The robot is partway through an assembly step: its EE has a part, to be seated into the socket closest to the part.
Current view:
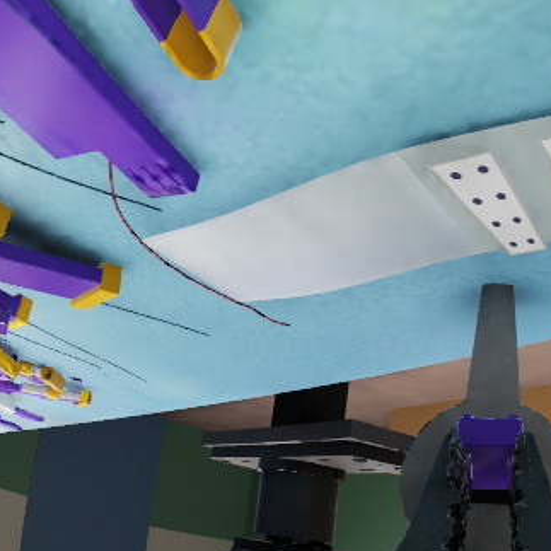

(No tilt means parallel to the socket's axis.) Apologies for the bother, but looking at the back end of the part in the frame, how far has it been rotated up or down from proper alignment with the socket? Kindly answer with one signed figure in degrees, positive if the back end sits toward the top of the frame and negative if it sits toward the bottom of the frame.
+18°
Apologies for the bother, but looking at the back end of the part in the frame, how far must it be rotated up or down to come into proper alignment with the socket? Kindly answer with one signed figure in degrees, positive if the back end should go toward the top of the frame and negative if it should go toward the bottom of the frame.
-18°
